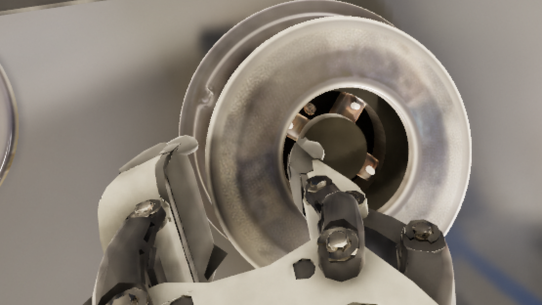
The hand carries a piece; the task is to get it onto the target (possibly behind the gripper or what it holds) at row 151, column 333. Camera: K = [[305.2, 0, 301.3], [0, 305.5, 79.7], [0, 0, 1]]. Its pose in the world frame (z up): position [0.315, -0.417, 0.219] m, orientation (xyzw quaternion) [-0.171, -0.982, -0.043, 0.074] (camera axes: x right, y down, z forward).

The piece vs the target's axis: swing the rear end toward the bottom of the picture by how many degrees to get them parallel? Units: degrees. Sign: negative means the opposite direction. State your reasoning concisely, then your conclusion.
Leading end at (347, 152)
10 mm back along its center line: (354, 157)
If it were straight, that would be at (354, 159)
The difference has a component of 1.9 px toward the top of the picture
At about 2.1 px/mm, that's 1.9 / 2.1 = 0.9 mm
Its rear end leans asin(0.9 / 10) = 5° that way, so its leading end points toward the bottom of the picture
So: +5

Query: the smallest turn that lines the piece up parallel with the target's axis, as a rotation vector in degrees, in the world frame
[-4, 3, 0]

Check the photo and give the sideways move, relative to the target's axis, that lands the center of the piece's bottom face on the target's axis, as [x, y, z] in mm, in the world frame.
[2.7, 5.3, 0.0]

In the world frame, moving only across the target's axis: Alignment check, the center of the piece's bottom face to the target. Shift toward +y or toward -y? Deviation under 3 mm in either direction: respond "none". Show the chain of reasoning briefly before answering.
Move to the right ≈ -0.8 mm, along [-0.94, 0.33, 0.00]
Move toward the bottom of the picture ≈ 5.9 mm, along [0.33, 0.94, 0.00]
y: -0.8 × 0.33 + 5.9 × 0.94 = 5.3 mm
So: +y

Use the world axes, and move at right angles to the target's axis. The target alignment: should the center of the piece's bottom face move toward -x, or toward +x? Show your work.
Move to the right ≈ -0.8 mm, along [-0.94, 0.33, 0.00]
Move toward the bottom of the picture ≈ 5.9 mm, along [0.33, 0.94, 0.00]
x: -0.8 × -0.94 + 5.9 × 0.33 = 2.7 mm
So: +x

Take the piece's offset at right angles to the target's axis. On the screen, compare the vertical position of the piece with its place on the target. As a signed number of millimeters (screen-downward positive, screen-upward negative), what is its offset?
-5.9 mm

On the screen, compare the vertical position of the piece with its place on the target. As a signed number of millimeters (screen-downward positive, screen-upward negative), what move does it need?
+5.9 mm
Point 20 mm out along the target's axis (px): (344, 162)
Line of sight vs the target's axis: 22°
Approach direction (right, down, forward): [-0.16, -0.06, 0.99]
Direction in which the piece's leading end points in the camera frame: [-0.18, 0.03, 0.98]
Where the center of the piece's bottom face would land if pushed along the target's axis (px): (335, 141)
